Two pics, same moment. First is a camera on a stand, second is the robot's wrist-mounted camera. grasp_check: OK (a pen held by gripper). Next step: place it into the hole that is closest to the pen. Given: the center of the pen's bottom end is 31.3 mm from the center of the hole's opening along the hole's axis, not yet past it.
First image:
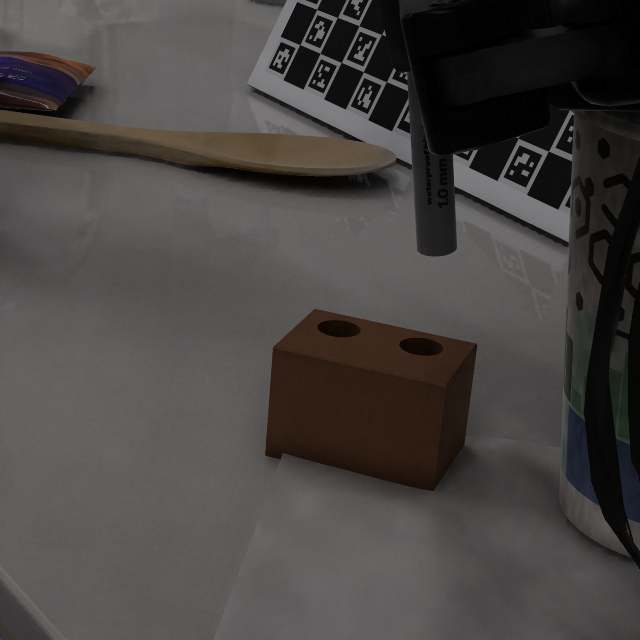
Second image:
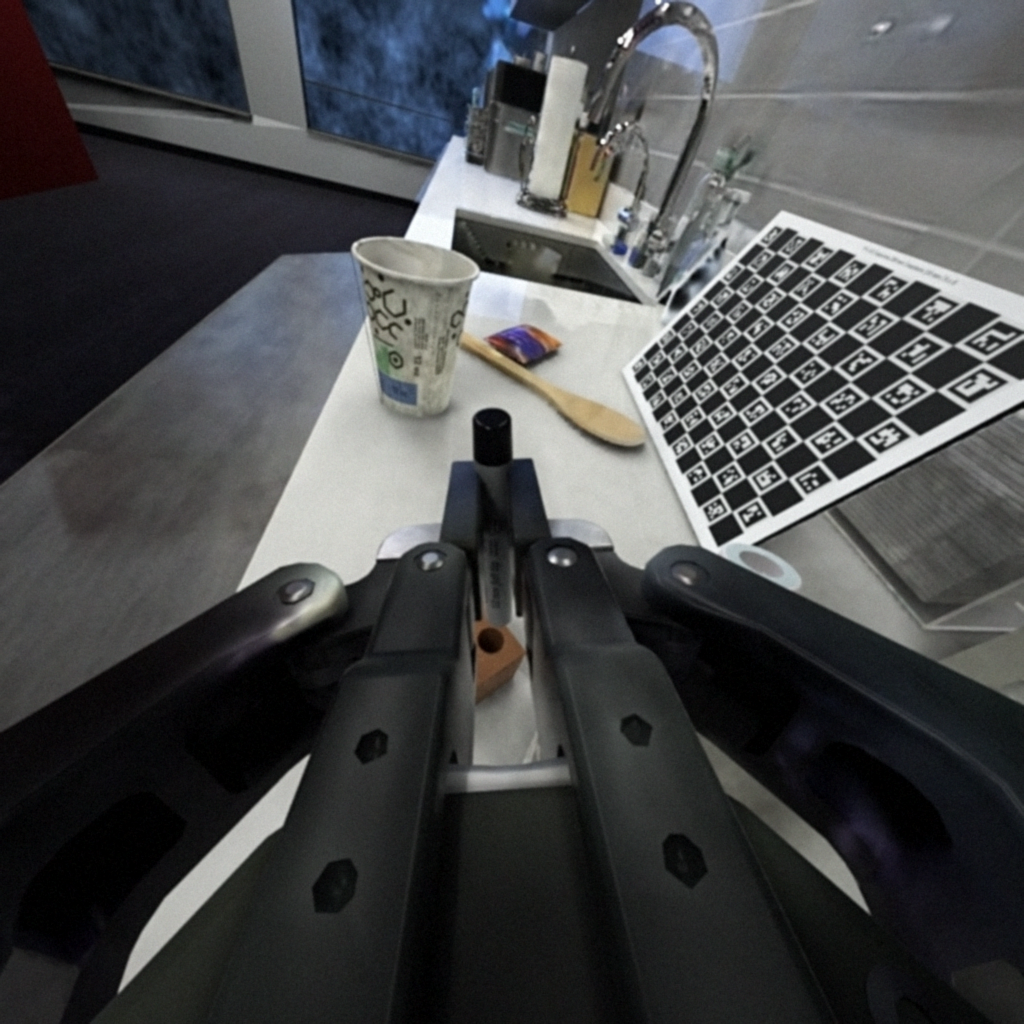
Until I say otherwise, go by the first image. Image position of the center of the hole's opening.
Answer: [421, 346]
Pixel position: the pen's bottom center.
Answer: [436, 247]
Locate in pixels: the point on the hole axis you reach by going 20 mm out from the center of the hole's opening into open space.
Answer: [428, 280]
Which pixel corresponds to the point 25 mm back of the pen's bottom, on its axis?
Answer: [432, 162]
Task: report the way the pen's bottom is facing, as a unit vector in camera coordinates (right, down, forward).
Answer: [0.08, 0.88, 0.48]
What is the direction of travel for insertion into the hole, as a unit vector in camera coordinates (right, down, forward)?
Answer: [-0.08, 0.92, 0.38]
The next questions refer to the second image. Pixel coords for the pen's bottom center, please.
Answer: [498, 614]
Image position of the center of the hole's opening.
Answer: [490, 640]
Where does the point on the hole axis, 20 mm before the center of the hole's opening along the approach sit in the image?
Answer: [498, 619]
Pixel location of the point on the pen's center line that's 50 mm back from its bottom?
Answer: [496, 530]
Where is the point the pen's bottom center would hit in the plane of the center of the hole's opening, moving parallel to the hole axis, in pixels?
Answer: [486, 648]
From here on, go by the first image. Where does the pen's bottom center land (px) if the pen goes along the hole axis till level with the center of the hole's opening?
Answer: [424, 352]
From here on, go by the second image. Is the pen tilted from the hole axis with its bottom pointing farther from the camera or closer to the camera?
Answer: Farther
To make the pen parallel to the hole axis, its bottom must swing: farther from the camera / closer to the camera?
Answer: Closer
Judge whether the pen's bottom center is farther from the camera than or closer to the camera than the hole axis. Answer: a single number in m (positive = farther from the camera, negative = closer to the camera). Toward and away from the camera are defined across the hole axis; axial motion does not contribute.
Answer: -0.0043
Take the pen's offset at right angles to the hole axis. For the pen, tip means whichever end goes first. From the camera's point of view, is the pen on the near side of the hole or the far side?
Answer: The near side.
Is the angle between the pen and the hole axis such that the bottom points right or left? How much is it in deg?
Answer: Right, 10°
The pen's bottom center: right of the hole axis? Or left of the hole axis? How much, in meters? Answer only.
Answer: Left, 0.0004 m
